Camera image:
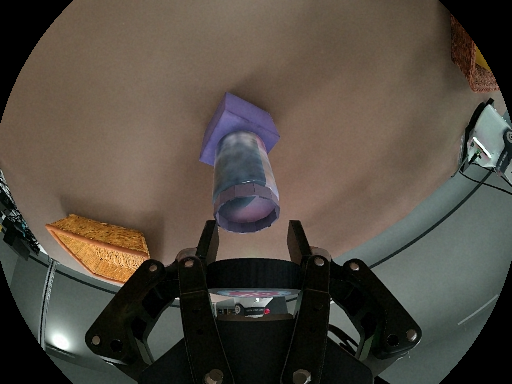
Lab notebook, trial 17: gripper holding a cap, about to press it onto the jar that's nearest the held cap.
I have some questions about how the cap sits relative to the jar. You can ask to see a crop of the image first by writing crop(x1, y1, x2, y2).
crop(170, 150, 340, 320)
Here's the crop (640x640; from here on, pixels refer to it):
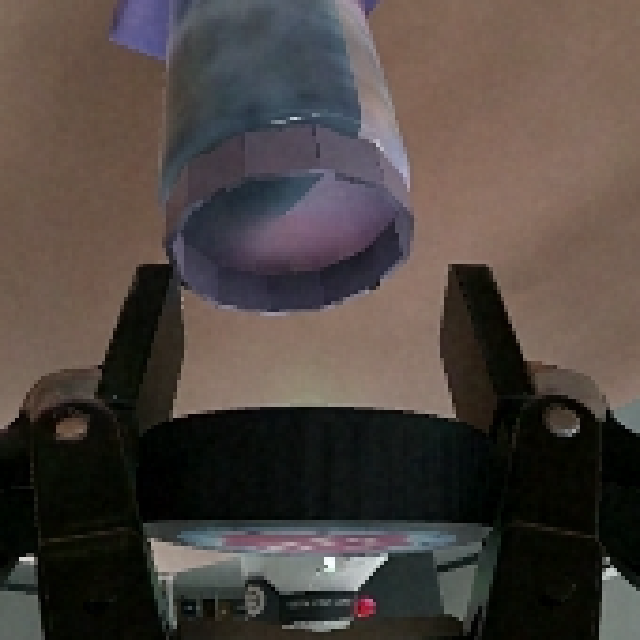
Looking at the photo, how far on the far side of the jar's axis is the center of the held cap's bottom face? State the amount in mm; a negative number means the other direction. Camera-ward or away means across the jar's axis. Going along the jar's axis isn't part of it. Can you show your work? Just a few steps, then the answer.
Leading end at (316,455), jar at (292,252)
Gap along the axis ≈ 38.9 mm
Pushed straight on, it lands at (290,244)
Its miss has a component of 8.2 px closer to the camera
Scale that way ≈ 3.2 px/mm
Offset = 8.2 / 3.2 = 2.6 mm
Answer: -2.6
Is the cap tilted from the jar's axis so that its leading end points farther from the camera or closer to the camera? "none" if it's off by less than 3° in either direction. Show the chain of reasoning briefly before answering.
If it were straight, the cap would be seen about 72° from end-on
It's seen about 77° from end-on
Its tail end leans 77 - 72 = 5° farther from the camera, so its leading end points closer to the camera
Answer: Closer
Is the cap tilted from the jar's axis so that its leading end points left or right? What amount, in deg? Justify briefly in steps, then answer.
Leading end at (316,455)
10 mm back along its center line: (315,520)
If it were straight, that would be at (324,519)
The difference has a component of 8.9 px left
At about 7.03 px/mm, that's 8.9 / 7.03 = 1.3 mm
Its tail end leans asin(1.3 / 10) = 7° that way, so its leading end points right
Answer: Right, 7°
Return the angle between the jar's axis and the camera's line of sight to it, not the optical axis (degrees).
55°
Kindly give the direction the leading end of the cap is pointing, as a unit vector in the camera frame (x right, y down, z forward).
[0.00, -0.79, 0.61]
